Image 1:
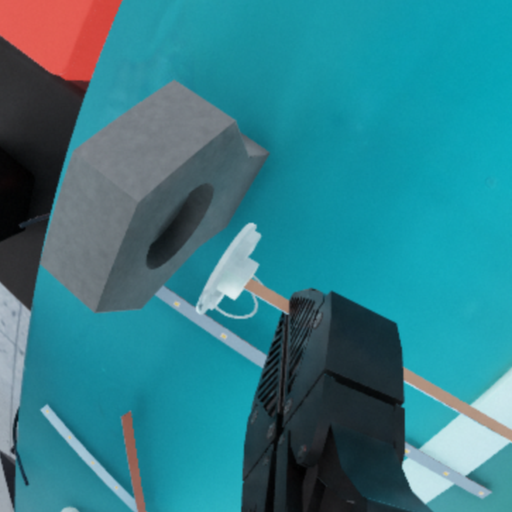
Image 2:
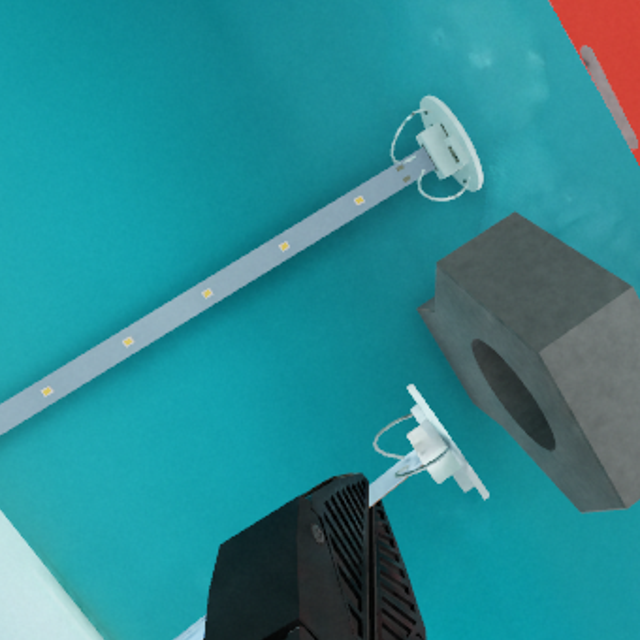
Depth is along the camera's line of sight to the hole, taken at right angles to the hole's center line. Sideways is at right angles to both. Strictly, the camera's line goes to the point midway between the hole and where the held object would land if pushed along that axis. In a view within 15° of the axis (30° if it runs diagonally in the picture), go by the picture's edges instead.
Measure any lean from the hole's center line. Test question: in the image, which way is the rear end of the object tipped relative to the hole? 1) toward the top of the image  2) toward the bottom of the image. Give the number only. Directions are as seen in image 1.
1
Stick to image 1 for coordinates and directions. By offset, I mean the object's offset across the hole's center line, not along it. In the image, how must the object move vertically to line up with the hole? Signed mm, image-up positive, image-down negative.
+2.4 mm
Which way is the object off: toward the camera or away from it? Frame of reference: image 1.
Toward the camera, 1.7 mm.
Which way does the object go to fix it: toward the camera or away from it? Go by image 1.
Away from the camera, 1.7 mm.
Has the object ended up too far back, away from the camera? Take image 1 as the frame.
No
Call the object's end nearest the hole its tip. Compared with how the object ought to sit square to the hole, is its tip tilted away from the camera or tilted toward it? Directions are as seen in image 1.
Toward it
